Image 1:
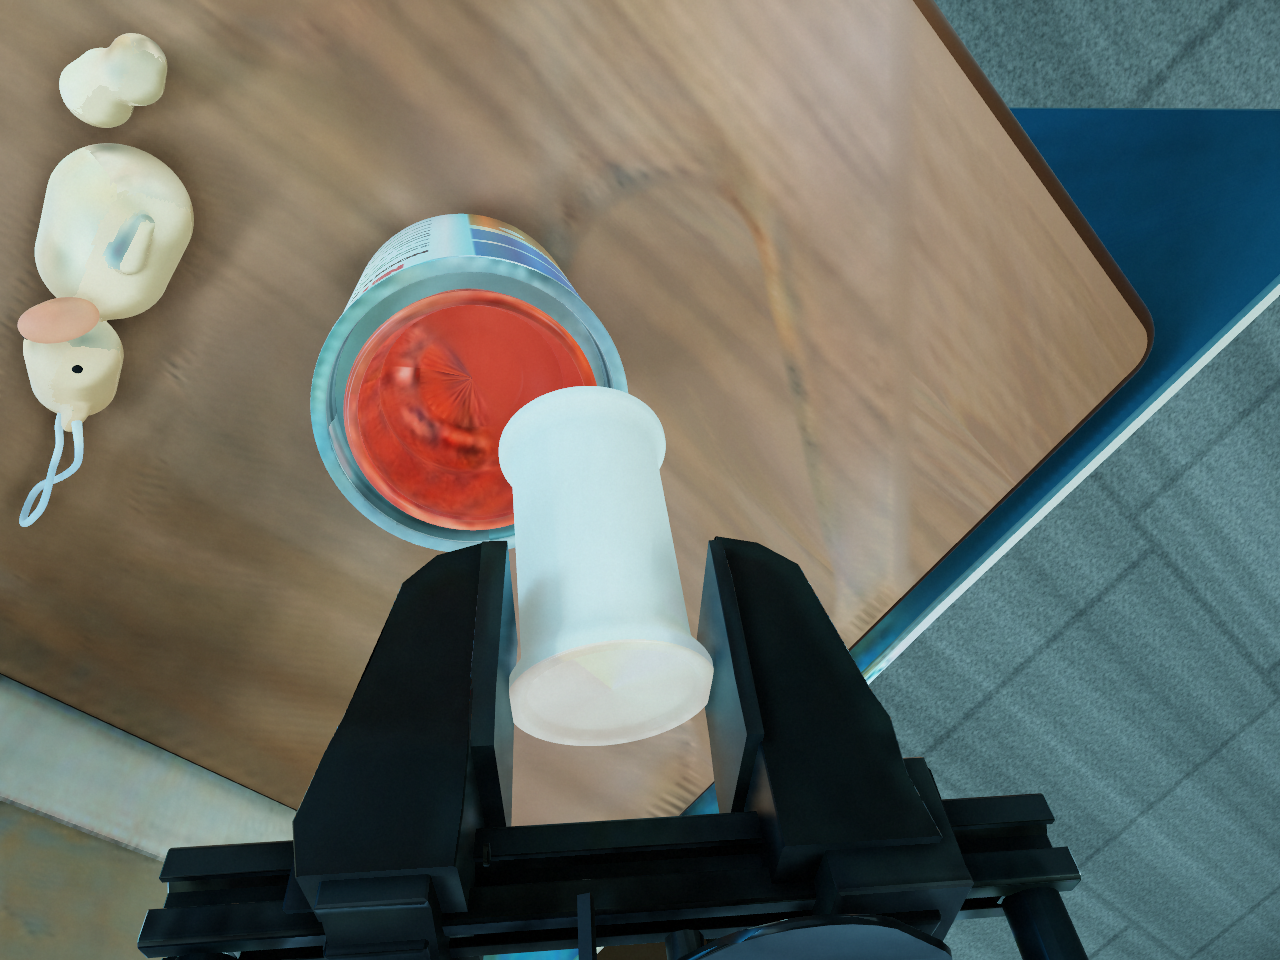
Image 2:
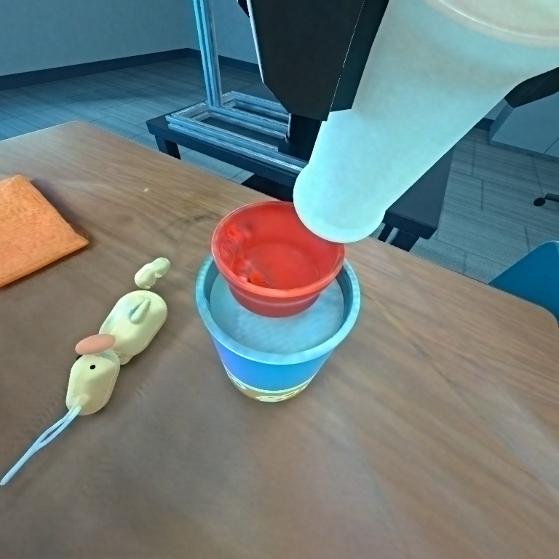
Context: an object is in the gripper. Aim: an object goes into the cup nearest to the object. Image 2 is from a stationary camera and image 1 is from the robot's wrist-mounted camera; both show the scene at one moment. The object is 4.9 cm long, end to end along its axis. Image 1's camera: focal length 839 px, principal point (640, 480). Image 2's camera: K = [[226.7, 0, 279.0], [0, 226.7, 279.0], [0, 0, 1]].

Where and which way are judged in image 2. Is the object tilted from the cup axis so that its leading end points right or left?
left
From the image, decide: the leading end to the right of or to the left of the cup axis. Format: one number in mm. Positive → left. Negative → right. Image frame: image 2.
-16.8
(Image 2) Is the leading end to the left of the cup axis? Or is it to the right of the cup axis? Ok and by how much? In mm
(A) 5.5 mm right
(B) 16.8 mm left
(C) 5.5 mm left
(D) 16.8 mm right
D
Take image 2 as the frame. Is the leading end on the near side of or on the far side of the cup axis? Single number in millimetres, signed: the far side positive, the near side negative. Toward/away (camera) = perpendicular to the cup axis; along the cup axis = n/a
6.5
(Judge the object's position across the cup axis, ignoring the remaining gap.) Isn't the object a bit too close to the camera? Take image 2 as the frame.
No
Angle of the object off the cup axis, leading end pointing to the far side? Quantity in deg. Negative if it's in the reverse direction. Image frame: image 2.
23
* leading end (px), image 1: (582, 446)
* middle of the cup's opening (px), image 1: (476, 419)
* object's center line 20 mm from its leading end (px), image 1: (593, 534)
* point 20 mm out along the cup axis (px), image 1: (479, 459)
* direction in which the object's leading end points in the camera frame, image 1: [-0.13, -0.74, 0.67]
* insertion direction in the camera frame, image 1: [-0.21, -0.40, 0.89]
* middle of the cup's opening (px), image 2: (279, 238)
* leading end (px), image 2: (338, 200)
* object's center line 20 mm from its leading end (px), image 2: (369, 151)
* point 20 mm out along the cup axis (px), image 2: (284, 187)
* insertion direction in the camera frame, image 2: [-0.07, 0.60, 0.80]
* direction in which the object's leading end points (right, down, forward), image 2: [-0.10, 0.23, 0.97]
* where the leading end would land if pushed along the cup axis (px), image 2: (327, 235)
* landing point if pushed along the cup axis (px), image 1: (571, 418)
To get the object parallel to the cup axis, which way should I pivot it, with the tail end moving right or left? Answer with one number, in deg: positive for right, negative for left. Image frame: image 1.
7
